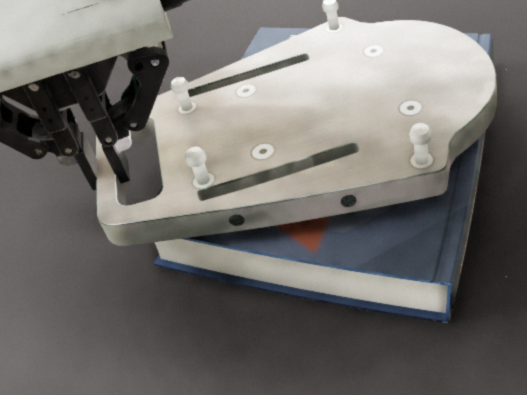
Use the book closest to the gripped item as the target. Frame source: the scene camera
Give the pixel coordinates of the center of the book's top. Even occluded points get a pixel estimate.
(320, 122)
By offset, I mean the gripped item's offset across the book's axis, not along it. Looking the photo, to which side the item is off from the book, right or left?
Left
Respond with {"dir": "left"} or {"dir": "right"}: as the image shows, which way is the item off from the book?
{"dir": "left"}
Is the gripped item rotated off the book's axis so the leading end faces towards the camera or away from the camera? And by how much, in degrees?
1° towards
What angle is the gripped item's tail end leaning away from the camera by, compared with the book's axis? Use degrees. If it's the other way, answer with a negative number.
1
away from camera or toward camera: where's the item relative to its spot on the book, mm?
toward camera, 16.7 mm
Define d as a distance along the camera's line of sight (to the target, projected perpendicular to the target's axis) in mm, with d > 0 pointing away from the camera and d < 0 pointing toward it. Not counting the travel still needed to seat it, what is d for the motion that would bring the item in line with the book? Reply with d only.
16.7
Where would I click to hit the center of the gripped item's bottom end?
(301, 131)
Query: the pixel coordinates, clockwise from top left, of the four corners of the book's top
(259, 27), (464, 31), (412, 277), (134, 226)
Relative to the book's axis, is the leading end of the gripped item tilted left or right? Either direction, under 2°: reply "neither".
neither
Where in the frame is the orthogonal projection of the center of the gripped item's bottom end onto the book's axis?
(318, 112)
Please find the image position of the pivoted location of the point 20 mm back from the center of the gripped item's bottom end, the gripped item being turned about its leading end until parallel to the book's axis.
(296, 109)
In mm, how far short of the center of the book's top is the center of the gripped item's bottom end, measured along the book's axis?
9.6 mm
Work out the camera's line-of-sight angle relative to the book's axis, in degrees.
49
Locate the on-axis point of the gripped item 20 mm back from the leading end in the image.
(296, 109)
